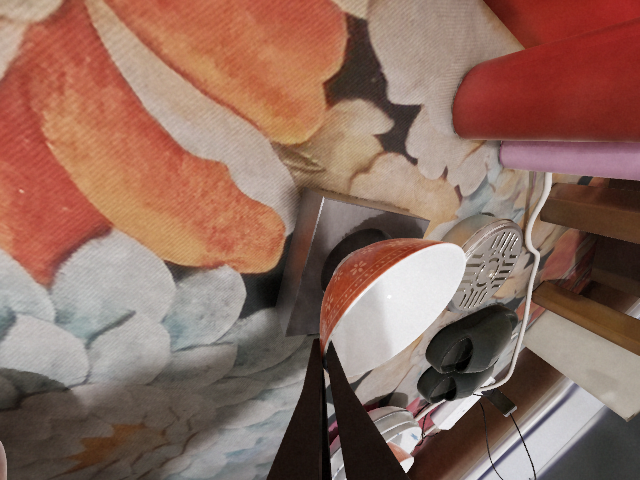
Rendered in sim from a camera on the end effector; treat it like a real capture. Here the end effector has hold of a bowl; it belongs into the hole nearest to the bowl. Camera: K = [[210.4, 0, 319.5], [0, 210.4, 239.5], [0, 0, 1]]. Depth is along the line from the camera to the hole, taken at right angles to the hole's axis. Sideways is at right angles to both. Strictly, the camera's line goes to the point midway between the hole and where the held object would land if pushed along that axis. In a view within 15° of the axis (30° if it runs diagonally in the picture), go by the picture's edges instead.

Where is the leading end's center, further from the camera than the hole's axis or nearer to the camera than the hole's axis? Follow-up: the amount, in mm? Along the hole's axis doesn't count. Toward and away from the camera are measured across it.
nearer, 7.9 mm

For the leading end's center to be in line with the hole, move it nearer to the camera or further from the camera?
further

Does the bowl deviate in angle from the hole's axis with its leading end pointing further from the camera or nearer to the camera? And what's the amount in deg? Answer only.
nearer, 9°

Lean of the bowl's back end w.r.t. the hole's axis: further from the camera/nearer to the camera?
further

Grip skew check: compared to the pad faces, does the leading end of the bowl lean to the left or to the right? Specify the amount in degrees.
left, 22°
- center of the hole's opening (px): [361, 269]
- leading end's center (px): [356, 271]
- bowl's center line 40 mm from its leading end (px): [391, 308]
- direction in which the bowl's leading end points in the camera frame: [-0.46, -0.51, 0.73]
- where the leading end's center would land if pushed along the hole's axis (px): [353, 268]
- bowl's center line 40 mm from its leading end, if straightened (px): [389, 303]
